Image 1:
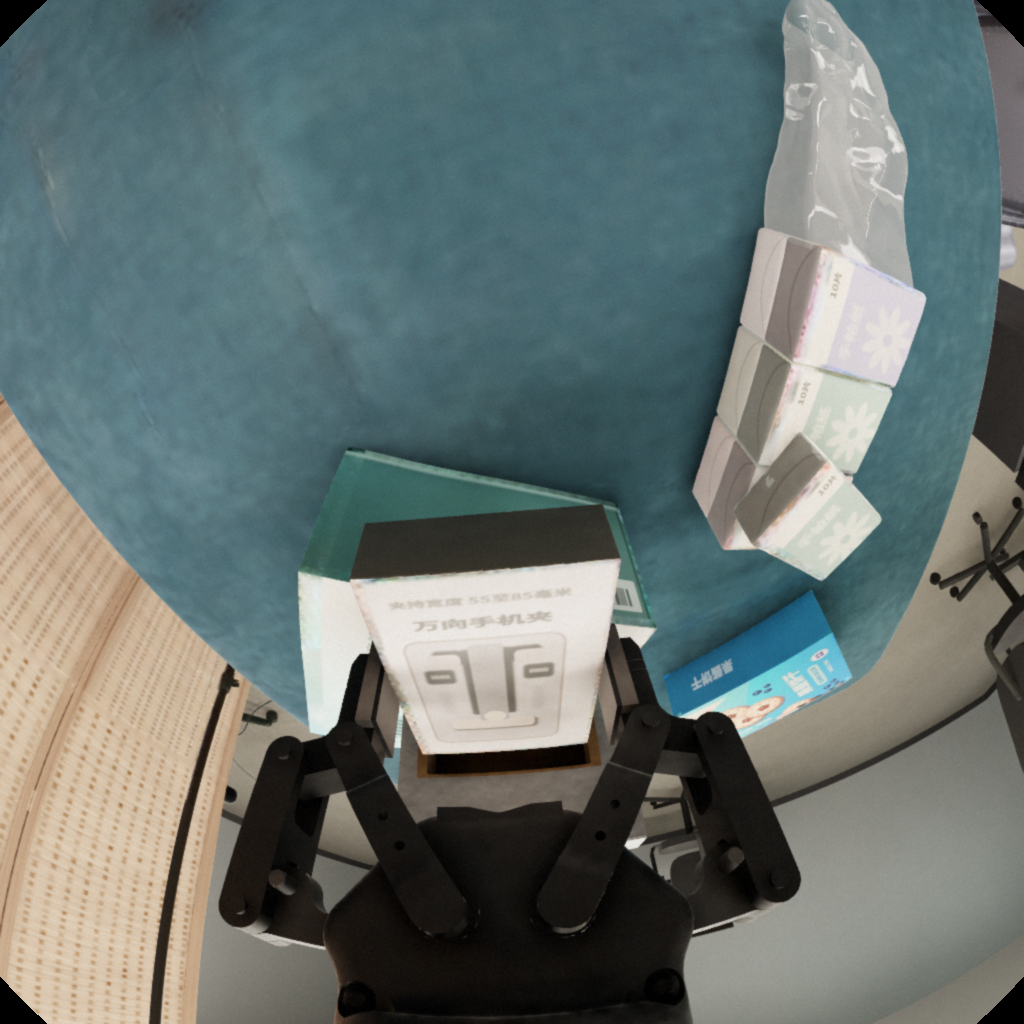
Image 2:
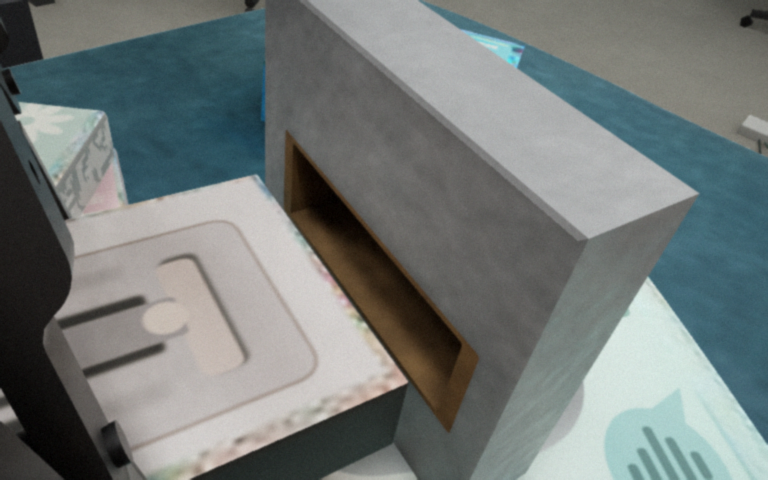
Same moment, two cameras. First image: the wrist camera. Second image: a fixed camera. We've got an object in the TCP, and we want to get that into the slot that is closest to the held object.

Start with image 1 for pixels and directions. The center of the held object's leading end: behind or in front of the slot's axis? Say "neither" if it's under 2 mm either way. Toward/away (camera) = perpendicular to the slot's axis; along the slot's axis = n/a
Behind

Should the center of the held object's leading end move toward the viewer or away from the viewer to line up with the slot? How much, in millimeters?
5.0 mm toward

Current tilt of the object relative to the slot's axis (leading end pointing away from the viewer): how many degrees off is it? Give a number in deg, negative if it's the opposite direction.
-1

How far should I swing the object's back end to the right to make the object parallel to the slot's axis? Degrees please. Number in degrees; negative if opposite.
0

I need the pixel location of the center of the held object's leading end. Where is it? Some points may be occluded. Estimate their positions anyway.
x=503, y=727

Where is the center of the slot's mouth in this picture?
x=507, y=746

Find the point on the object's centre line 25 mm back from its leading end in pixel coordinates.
x=498, y=701

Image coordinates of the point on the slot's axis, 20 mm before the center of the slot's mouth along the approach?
x=503, y=729

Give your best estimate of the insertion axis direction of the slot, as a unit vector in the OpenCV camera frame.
[0.07, 0.77, 0.63]

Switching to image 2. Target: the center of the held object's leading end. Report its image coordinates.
x=319, y=295

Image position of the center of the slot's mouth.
x=358, y=265

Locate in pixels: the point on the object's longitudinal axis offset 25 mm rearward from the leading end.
x=215, y=334

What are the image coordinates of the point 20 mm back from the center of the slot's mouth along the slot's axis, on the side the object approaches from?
x=281, y=292

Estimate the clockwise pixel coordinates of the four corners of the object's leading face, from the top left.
x=257, y=172, x=410, y=382, x=394, y=443, x=259, y=238

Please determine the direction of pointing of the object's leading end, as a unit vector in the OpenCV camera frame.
[0.84, -0.29, 0.46]

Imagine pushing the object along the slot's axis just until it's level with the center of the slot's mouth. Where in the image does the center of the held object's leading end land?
x=358, y=281

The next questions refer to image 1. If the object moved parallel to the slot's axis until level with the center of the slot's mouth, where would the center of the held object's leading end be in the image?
x=505, y=737

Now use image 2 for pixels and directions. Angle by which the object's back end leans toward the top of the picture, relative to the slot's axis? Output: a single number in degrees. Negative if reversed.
0

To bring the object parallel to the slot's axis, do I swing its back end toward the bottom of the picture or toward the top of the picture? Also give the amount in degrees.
0 degrees

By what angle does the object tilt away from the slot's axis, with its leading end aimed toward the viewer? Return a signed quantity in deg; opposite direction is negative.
1
